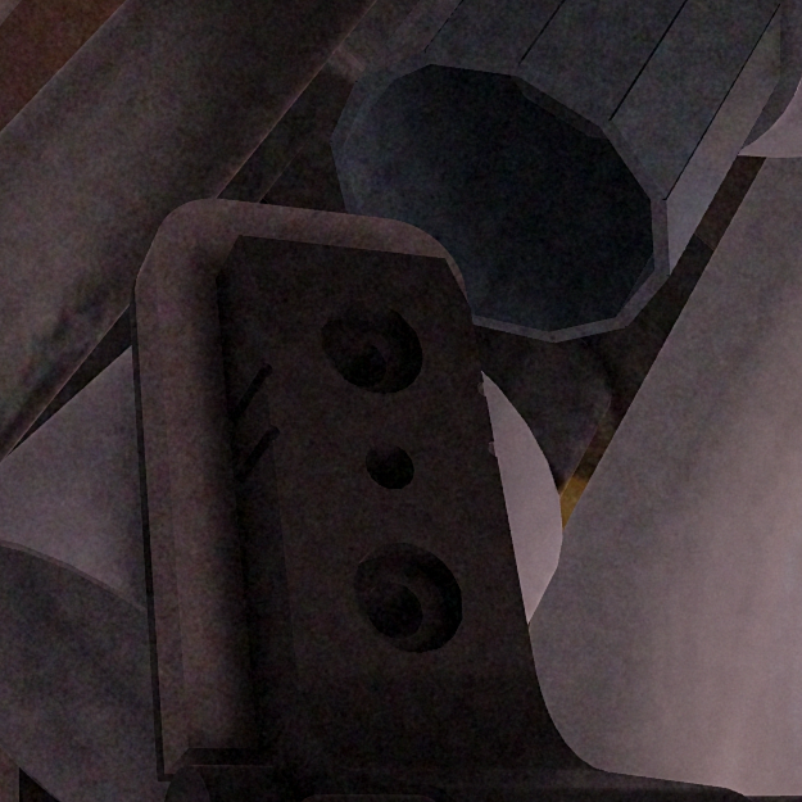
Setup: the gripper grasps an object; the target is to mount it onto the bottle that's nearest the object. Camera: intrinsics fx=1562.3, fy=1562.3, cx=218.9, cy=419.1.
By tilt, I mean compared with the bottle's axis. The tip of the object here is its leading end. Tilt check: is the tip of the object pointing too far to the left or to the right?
right
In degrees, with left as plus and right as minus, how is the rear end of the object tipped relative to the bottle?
+4°
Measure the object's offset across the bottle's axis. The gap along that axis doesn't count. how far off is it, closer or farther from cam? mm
farther, 1 mm
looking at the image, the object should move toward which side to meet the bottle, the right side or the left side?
the left side
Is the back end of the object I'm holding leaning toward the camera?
Yes.
